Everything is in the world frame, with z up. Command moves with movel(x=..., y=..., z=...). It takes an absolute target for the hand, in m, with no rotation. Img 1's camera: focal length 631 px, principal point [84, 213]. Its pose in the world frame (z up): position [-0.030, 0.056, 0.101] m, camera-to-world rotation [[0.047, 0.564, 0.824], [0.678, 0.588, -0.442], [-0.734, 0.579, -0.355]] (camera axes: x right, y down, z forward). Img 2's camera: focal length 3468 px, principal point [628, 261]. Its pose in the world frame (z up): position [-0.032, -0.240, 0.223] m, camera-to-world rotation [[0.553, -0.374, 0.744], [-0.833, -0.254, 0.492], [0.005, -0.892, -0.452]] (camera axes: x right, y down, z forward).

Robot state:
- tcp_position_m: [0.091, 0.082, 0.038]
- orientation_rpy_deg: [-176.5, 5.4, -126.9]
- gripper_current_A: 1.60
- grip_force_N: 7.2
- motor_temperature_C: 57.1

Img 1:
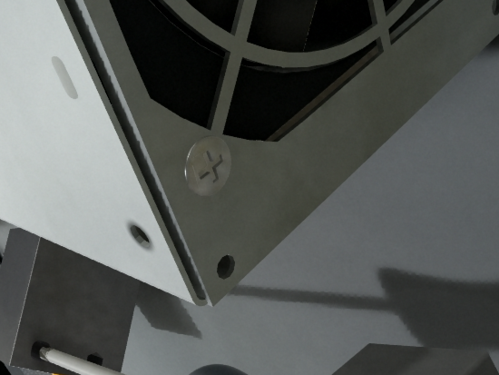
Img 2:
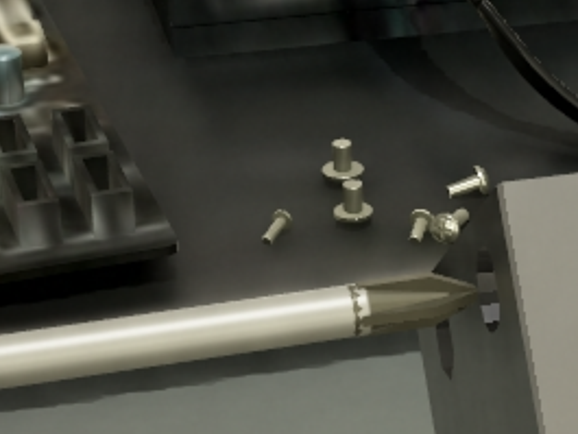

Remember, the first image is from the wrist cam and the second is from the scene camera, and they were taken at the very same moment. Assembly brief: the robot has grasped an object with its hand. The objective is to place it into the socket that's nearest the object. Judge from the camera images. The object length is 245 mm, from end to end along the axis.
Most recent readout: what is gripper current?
1.60 A
